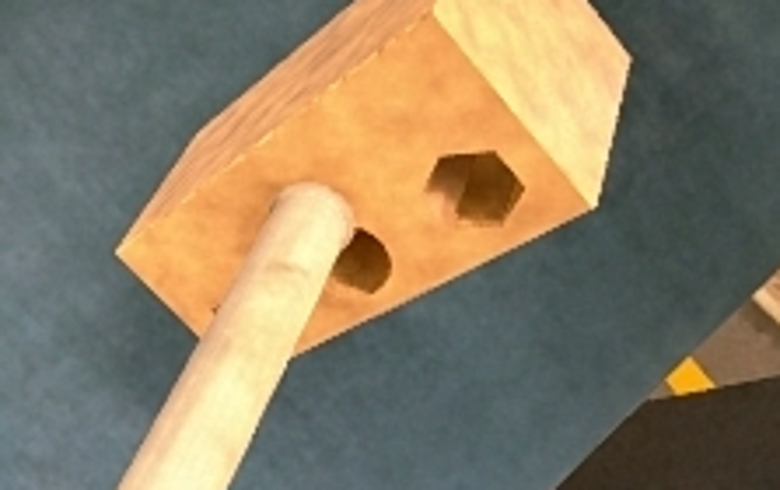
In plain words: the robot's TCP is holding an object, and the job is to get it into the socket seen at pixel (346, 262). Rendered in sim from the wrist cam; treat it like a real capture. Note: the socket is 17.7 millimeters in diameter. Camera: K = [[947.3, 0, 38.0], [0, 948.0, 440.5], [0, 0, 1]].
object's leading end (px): x=310, y=220
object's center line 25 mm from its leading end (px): x=269, y=299
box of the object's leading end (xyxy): [268, 182, 354, 256]
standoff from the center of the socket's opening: 1.8 mm
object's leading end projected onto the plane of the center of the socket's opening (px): x=313, y=215

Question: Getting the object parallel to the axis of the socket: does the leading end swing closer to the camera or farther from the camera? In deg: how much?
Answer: 0°

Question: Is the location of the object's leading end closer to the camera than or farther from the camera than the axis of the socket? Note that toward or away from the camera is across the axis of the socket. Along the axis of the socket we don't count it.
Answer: closer

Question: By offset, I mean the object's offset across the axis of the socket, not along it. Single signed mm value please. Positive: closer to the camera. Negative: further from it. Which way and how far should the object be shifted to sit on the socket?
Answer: -7.4

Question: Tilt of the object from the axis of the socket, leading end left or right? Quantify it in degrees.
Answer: 0°

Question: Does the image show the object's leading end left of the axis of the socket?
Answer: yes

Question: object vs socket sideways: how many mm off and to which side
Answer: 9.8 mm, left
